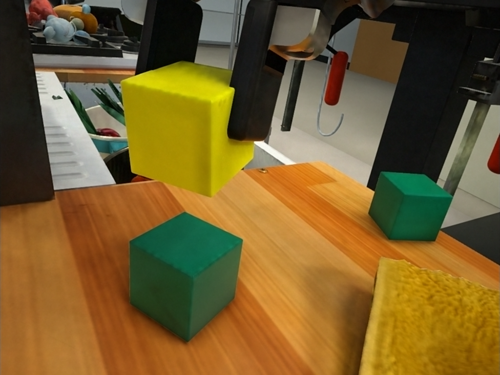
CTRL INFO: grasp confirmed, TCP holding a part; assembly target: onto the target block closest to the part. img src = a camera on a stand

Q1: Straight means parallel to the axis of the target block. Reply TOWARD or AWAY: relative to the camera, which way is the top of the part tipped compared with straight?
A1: TOWARD
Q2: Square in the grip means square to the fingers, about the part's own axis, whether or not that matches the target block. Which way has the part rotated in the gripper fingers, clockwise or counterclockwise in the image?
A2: Counterclockwise
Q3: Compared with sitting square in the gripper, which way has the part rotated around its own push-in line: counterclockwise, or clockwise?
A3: It has rotated counterclockwise, by 2 degrees.
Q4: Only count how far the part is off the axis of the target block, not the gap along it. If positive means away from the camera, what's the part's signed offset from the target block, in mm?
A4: +1.8 mm
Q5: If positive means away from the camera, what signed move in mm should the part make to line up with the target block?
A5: -1.8 mm
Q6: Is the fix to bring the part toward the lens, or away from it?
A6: Toward the lens, 1.8 mm.
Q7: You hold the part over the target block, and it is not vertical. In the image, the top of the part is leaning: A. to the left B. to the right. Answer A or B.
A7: A
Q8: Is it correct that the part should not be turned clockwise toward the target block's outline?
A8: No
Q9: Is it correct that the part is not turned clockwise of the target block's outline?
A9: Yes
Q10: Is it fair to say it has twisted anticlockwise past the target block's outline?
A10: Yes
